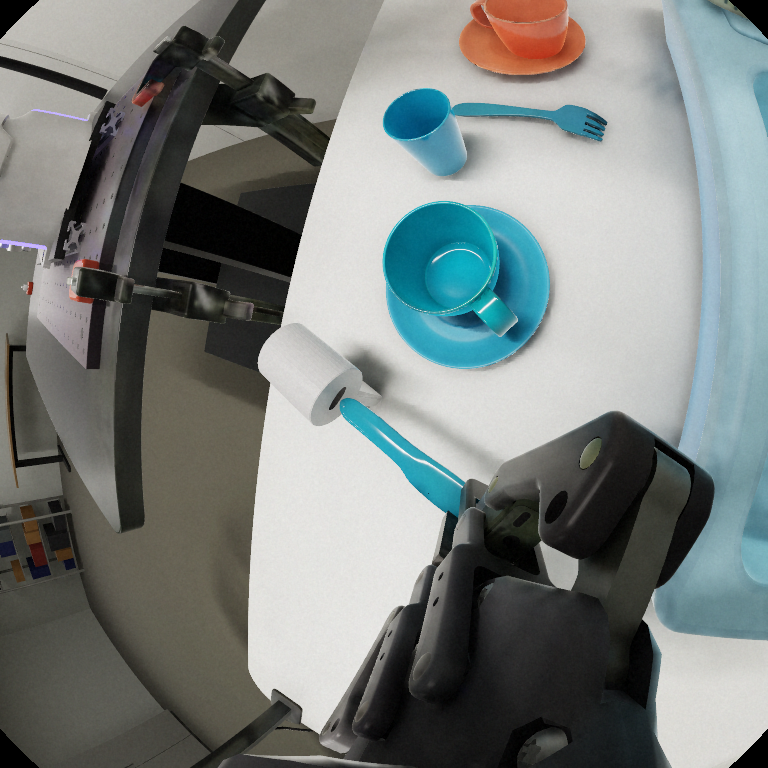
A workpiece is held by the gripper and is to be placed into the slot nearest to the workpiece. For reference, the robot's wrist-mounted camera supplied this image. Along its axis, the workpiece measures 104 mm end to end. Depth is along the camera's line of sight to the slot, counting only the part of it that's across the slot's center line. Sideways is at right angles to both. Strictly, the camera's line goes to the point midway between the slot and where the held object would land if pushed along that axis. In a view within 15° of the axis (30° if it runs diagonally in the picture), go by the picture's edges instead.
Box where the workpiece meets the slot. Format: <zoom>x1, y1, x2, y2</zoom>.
<zoom>310, 370, 410, 470</zoom>
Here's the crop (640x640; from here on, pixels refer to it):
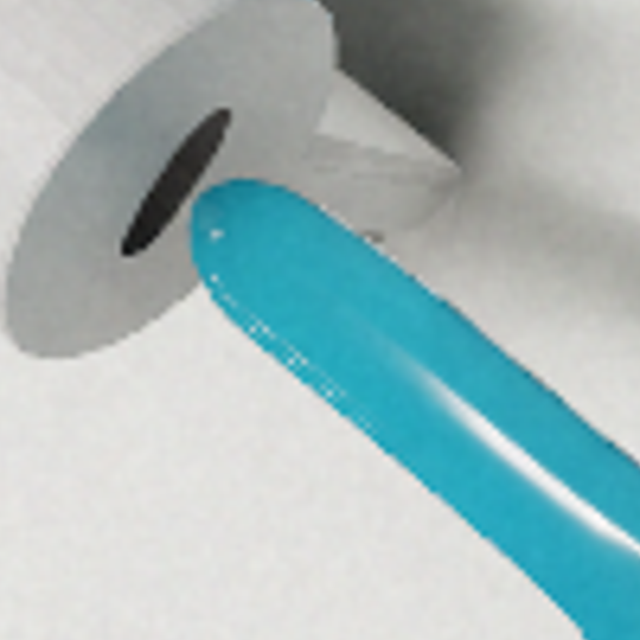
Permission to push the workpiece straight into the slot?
Not yet. Swing the workpiece's back end 7° farther from the camera, pivoting on its leading end. Then push it straight in.
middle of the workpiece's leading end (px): (201, 203)
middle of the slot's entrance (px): (176, 183)
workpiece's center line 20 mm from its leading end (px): (375, 349)
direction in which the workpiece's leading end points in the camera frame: [-0.71, -0.53, 0.46]
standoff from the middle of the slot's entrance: 3.0 mm
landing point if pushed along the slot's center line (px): (175, 180)
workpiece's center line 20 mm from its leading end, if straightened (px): (380, 360)
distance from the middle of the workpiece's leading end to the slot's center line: 0.4 mm
